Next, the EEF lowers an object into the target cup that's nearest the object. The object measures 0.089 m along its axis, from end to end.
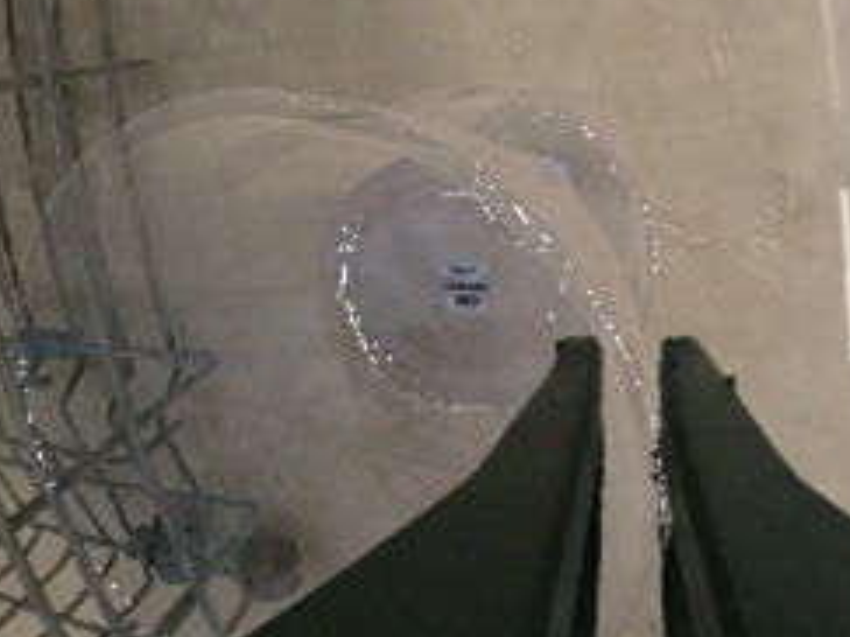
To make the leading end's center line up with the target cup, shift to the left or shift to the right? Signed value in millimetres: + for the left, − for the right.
+2.6

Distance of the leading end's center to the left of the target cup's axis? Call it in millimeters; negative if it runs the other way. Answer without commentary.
-2.6

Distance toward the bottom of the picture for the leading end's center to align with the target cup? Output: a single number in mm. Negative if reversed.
+2.2

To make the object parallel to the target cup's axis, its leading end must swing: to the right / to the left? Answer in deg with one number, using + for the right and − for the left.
+3

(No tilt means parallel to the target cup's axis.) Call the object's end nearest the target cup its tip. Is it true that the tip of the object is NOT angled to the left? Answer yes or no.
no

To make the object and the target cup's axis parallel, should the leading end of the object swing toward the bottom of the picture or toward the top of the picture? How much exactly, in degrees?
7° up

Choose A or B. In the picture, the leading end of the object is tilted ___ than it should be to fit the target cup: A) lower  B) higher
A

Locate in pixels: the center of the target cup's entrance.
(482, 259)

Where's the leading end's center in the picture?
(468, 282)

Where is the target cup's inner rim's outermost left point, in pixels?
(333, 249)

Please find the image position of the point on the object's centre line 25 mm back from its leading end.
(437, 315)

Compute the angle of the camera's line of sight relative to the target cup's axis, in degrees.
25

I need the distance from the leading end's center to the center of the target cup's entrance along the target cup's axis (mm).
20.6

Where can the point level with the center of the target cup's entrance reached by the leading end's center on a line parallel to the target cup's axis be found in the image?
(493, 251)

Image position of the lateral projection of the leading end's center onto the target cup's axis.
(457, 291)
